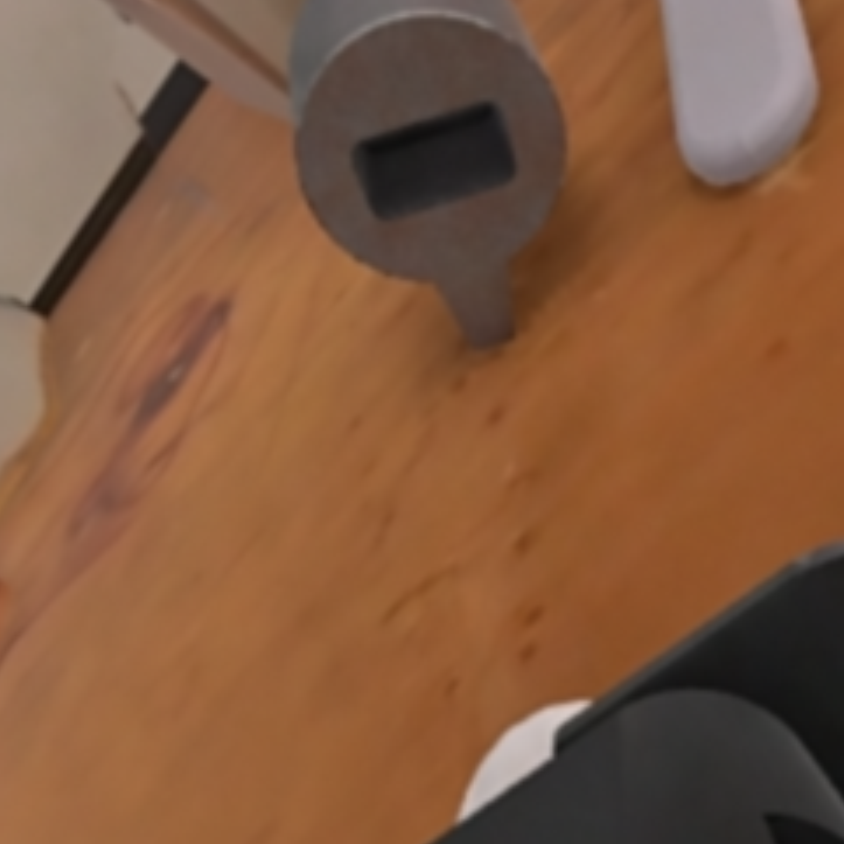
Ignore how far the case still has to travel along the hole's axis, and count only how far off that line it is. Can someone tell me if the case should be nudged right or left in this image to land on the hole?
It should be nudged right.
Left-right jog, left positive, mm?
-7.7 mm
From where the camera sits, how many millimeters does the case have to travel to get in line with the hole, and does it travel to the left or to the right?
7.7 mm, to the right
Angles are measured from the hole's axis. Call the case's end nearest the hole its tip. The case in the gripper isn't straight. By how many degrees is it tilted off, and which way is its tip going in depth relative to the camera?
12°, tip toward the camera
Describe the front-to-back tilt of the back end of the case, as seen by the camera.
Leaning away from the camera
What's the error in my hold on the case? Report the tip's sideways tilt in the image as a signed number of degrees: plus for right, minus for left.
-16°
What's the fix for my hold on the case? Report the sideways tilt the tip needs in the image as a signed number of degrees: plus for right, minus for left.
16°
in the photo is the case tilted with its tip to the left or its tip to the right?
left
